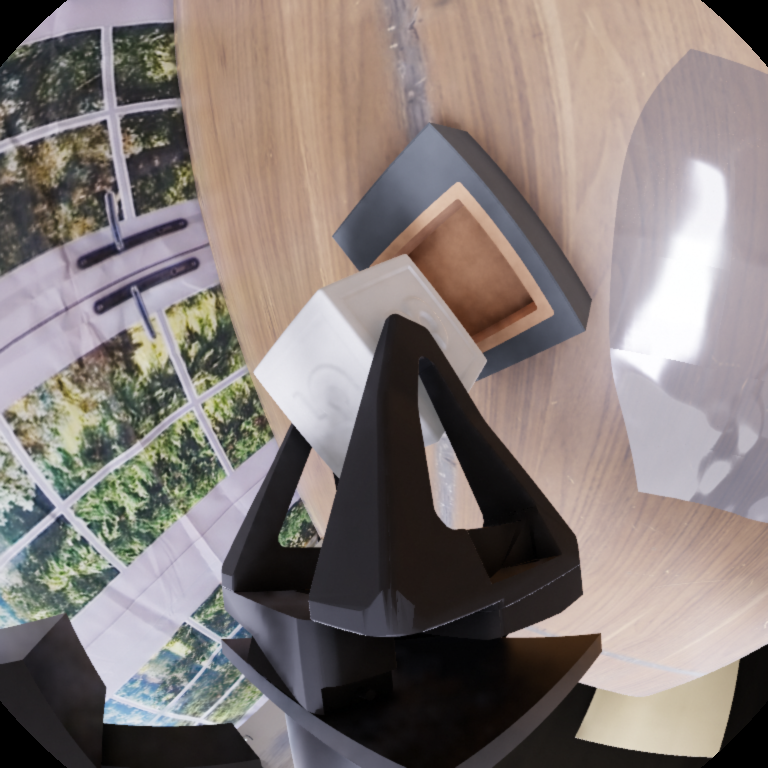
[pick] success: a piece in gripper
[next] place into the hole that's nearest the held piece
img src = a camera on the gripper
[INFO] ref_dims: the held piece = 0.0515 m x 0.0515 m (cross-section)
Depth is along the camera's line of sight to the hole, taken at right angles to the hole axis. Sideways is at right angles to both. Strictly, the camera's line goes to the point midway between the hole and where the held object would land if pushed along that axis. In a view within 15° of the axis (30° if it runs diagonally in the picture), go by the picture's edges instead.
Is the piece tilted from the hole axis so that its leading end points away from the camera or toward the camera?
Away
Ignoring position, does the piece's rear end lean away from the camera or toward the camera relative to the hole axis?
Toward
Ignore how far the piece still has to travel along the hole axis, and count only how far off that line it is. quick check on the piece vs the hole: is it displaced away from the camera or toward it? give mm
away from the camera, 15.0 mm
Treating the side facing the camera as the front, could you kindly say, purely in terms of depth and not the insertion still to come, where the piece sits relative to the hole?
Behind it
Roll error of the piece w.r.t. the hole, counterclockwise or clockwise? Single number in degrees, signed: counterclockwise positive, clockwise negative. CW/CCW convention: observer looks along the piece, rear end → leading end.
1
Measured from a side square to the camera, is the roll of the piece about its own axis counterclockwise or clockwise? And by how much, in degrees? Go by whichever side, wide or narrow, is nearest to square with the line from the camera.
3° clockwise
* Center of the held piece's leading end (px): x=404, y=338
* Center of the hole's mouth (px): x=452, y=285
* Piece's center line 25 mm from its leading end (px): x=373, y=364
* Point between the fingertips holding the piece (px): x=358, y=363
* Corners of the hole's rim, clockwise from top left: x=379, y=269, x=458, y=196, x=539, y=309, x=446, y=359
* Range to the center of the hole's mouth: 15.8 cm
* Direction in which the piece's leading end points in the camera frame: [0.49, -0.48, 0.73]
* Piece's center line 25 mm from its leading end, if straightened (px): x=368, y=367
